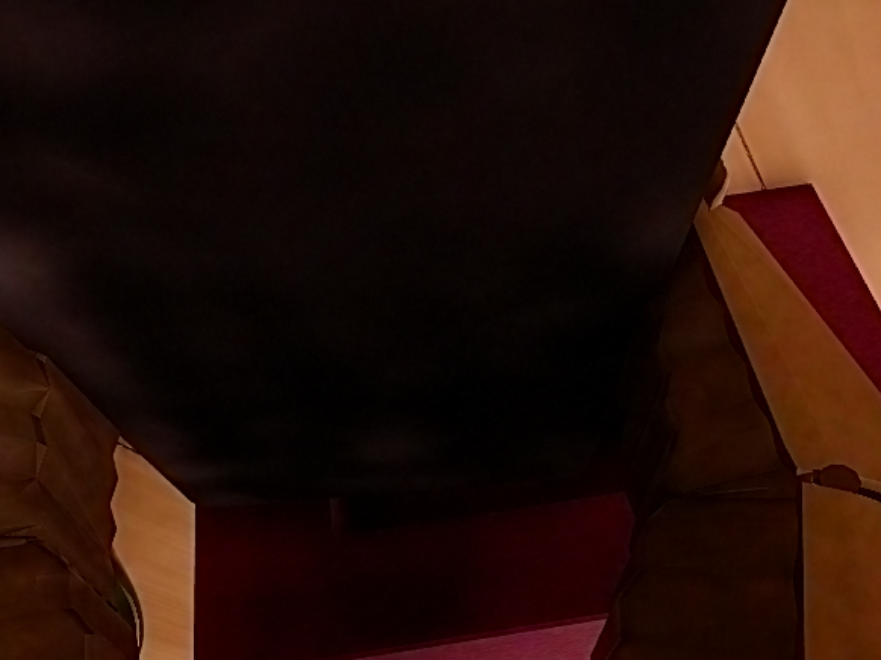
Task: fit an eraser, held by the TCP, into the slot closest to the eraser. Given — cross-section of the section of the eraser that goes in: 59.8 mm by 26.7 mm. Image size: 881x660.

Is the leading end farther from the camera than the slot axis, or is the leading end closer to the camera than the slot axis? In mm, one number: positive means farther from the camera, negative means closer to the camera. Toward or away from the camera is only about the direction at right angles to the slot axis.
-6
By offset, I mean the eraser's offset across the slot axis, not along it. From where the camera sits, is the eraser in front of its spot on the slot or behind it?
in front
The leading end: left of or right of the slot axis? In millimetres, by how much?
Left, 20 mm
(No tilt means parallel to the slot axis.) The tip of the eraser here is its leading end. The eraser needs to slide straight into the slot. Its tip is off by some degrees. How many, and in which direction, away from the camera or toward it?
11.4 degrees, away from the camera.
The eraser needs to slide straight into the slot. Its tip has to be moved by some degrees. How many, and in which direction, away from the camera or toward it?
11.4 degrees, toward the camera.
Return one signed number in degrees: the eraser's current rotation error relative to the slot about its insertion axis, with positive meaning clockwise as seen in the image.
4.2
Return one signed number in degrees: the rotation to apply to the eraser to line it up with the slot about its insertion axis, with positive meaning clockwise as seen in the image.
-4.2
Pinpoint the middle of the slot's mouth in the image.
(512,425)
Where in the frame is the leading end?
(387,412)
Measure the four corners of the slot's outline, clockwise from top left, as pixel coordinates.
(319,379), (670,326), (726,475), (332,537)
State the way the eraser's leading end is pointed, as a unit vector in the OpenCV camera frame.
[0.04, 0.42, 0.91]
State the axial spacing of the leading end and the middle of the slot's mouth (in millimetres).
16 mm
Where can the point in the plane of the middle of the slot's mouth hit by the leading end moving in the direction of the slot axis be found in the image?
(396,462)
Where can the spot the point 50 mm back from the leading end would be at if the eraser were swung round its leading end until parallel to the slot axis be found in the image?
(343,170)
